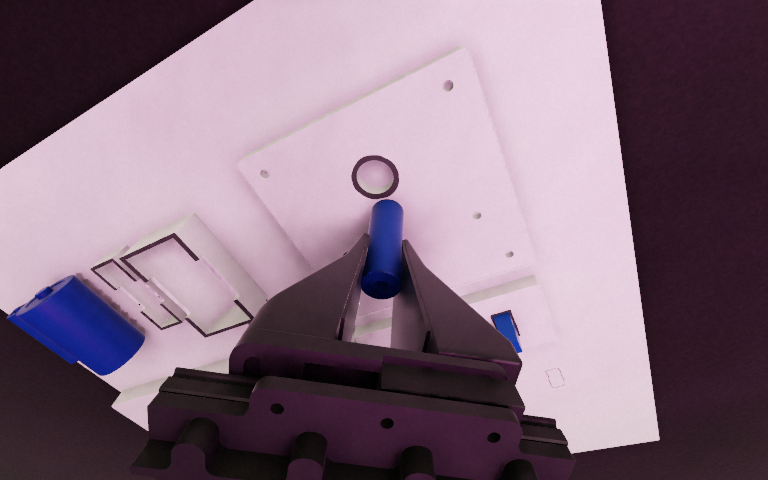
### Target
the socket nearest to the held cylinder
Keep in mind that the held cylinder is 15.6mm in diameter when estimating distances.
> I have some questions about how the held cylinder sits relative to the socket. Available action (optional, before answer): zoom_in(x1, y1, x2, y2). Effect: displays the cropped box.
zoom_in(280, 130, 480, 330)
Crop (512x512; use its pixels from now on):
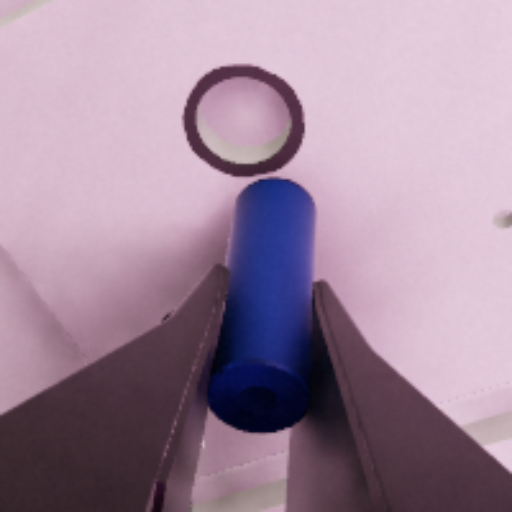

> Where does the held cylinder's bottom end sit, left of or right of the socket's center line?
right

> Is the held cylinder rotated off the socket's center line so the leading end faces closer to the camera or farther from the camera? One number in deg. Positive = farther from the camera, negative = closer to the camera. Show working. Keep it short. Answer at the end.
If it were straight, the held cylinder would be seen about 30° from end-on
It's seen about 34° from end-on
Its back end leans 34 - 30 = 4° farther from the camera, so its leading end points closer to the camera
So: -4

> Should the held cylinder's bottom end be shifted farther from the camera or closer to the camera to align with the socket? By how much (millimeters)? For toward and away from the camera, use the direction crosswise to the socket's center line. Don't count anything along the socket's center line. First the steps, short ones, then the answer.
Leading end at (275, 211), socket at (243, 122)
Gap along the axis ≈ 1.7 mm
Pushed straight in, it lands at (275, 206)
Its miss has a component of 78.4 px farther from the camera
Scale that way ≈ 4.84 px/mm
Offset = 78.4 / 4.84 = 16.2 mm
So: 16.2 mm closer
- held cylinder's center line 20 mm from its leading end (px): (269, 277)
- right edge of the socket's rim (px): (290, 129)
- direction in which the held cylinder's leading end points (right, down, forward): [0.06, -0.62, 0.78]
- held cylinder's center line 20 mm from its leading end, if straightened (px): (269, 270)
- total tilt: 4 degrees
